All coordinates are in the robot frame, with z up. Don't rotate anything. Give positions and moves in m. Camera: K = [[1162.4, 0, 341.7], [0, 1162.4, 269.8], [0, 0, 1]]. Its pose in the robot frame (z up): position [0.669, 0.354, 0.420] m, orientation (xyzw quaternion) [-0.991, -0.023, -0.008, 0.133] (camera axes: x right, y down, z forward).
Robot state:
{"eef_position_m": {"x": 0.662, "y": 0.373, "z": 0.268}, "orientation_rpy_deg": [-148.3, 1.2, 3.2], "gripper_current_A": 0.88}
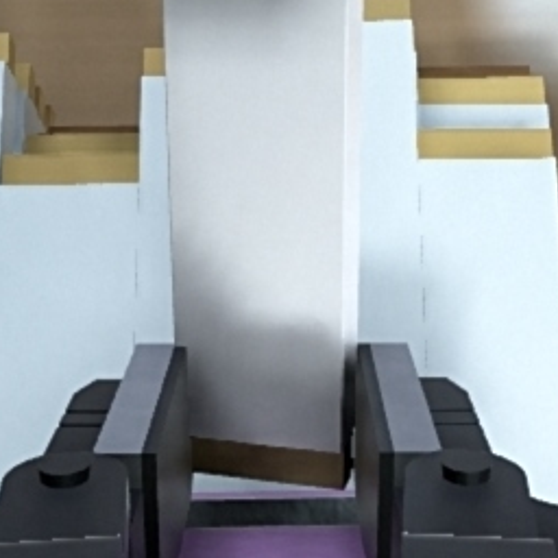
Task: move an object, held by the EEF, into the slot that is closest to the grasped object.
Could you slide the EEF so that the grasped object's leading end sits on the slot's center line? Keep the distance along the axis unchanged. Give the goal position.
{"x": 0.662, "y": 0.373, "z": 0.268}
